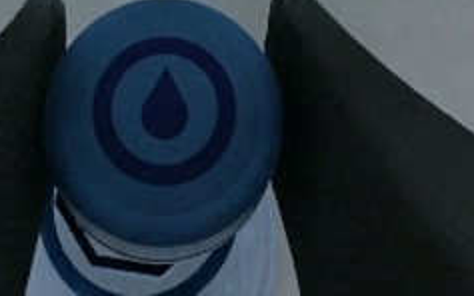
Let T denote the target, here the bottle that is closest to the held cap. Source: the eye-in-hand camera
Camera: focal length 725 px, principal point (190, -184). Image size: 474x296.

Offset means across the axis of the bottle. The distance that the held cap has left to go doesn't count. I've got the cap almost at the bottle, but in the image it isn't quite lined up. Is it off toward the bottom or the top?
top

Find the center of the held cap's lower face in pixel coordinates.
(162, 134)

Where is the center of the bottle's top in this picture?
(139, 178)

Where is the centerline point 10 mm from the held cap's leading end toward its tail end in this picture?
(164, 114)

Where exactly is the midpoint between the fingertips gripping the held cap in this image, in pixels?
(163, 57)

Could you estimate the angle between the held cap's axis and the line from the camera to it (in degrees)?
14°

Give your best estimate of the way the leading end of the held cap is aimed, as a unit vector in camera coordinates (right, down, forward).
[-0.05, 0.61, 0.79]

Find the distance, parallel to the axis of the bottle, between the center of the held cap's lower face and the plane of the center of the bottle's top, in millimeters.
Unclear from nearly end-on: roughly 3 to 16 mm. A side view would help.

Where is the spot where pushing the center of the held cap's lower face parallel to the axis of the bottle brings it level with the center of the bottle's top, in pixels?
(160, 152)
